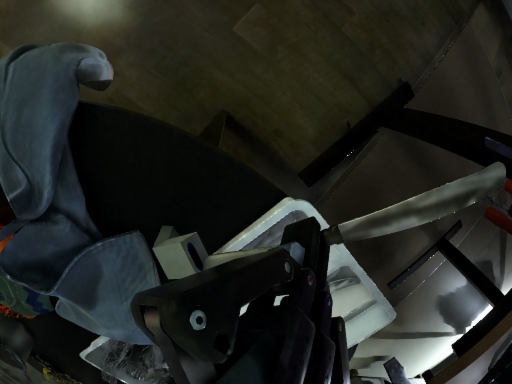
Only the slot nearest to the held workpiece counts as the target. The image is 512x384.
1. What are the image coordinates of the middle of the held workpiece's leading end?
(206, 268)
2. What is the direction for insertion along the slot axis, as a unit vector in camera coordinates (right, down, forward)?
[-0.76, 0.27, 0.58]
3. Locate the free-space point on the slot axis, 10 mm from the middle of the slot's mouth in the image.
(202, 255)
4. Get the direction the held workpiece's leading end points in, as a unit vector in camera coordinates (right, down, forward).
[-0.77, 0.34, 0.54]
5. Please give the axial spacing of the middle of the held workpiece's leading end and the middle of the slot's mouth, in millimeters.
5
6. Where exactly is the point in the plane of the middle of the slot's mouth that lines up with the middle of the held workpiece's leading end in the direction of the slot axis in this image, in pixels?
(202, 268)
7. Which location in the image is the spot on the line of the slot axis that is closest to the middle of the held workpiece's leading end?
(199, 256)
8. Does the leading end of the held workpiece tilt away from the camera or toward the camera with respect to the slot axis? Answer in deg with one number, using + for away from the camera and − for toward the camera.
-2
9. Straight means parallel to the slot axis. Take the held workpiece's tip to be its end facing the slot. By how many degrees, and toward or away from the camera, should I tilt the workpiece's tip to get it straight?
2 degrees, away from the camera.
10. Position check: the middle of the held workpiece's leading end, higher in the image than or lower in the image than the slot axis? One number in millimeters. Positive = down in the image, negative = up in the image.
11
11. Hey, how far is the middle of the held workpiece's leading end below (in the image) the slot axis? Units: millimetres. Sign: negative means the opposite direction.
11
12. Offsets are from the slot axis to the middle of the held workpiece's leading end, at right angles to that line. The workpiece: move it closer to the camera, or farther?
Closer
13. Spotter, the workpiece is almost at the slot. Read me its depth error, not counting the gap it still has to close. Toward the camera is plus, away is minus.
-6 mm
